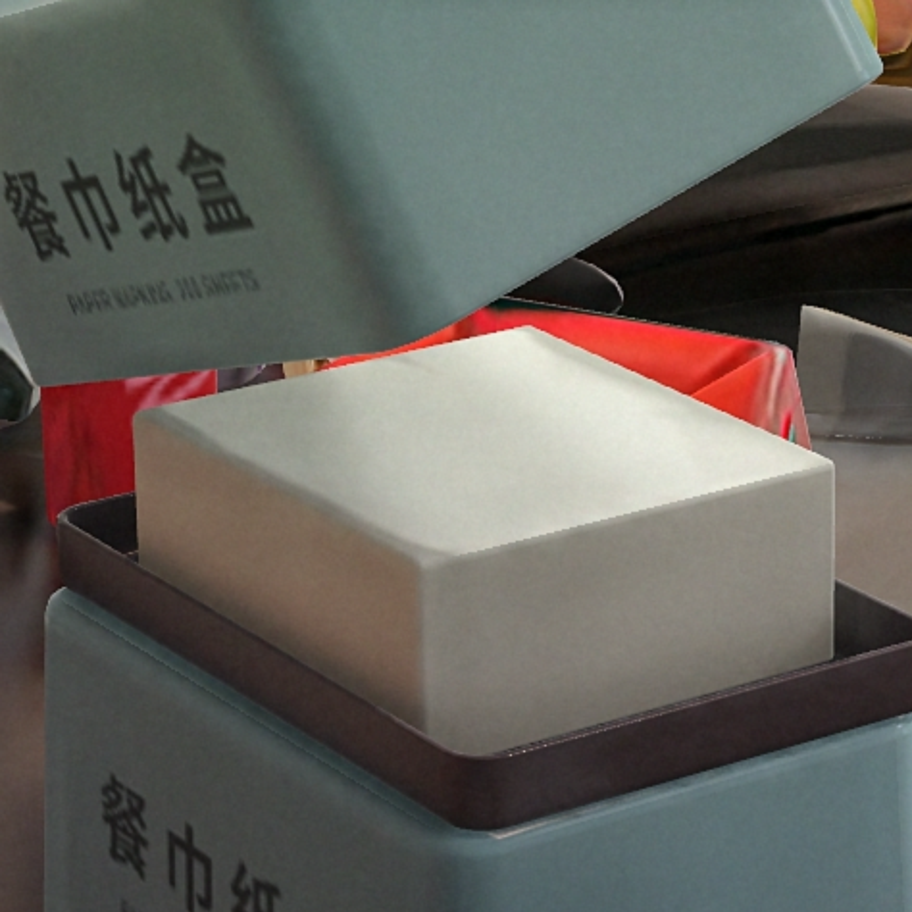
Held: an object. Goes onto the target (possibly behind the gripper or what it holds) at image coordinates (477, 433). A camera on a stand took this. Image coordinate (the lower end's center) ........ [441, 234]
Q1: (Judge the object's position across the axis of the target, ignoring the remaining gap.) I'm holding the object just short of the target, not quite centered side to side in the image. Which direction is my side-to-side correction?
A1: Rightward.

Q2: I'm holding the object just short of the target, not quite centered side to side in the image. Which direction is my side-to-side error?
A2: Leftward.

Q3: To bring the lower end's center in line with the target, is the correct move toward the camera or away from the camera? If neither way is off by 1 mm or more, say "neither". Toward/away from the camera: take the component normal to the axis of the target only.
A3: Away

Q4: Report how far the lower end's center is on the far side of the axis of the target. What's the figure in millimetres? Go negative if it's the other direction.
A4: -3.9

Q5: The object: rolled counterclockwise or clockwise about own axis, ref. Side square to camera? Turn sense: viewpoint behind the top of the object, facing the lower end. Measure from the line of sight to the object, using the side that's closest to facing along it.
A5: Counterclockwise

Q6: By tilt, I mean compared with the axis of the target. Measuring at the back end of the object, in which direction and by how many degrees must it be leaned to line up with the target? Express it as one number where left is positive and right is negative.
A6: -24°

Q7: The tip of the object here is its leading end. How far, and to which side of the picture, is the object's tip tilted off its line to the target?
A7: 24° to the right

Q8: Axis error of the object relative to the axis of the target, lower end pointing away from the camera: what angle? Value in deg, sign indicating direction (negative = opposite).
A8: -7

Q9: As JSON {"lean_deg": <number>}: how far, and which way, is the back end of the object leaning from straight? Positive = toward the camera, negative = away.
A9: {"lean_deg": -7}

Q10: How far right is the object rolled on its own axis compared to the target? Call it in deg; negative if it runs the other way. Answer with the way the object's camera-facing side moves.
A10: 0

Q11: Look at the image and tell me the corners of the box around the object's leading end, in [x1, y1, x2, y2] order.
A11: [17, 60, 910, 390]

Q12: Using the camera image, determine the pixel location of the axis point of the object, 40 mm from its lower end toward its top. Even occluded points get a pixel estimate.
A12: [349, 36]

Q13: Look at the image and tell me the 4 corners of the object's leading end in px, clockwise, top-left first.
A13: [17, 390], [468, 140], [910, 60], [407, 351]

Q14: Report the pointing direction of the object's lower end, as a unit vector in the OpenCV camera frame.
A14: [0.41, 0.89, 0.21]

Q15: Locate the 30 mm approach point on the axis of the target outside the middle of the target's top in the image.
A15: [475, 280]

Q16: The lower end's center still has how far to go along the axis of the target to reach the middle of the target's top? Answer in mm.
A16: 40.3 mm

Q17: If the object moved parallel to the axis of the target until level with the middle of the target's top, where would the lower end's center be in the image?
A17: [445, 441]
